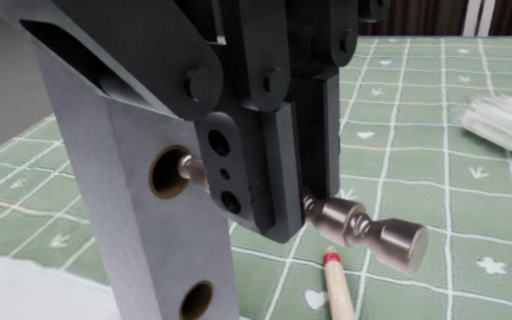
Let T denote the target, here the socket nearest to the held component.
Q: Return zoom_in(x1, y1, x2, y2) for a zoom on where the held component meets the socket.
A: zoom_in(130, 80, 240, 190)
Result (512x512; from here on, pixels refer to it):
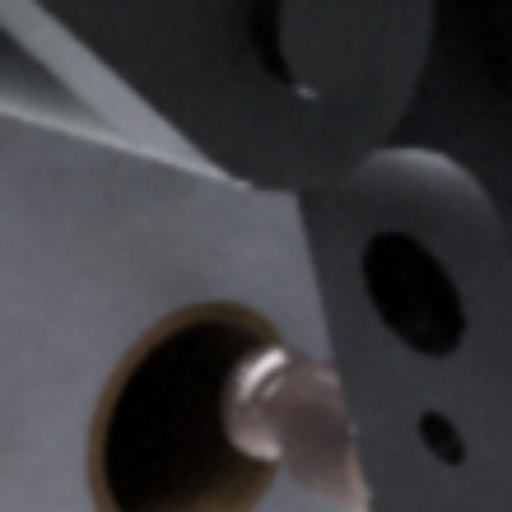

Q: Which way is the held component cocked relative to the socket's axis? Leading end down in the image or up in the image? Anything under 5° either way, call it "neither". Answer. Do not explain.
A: neither
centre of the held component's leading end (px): [261, 396]
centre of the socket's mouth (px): [196, 429]
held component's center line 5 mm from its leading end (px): [306, 413]
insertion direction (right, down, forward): [-0.77, -0.27, 0.58]
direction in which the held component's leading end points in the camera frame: [-0.75, -0.23, 0.62]
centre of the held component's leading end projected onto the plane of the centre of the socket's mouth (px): [212, 375]
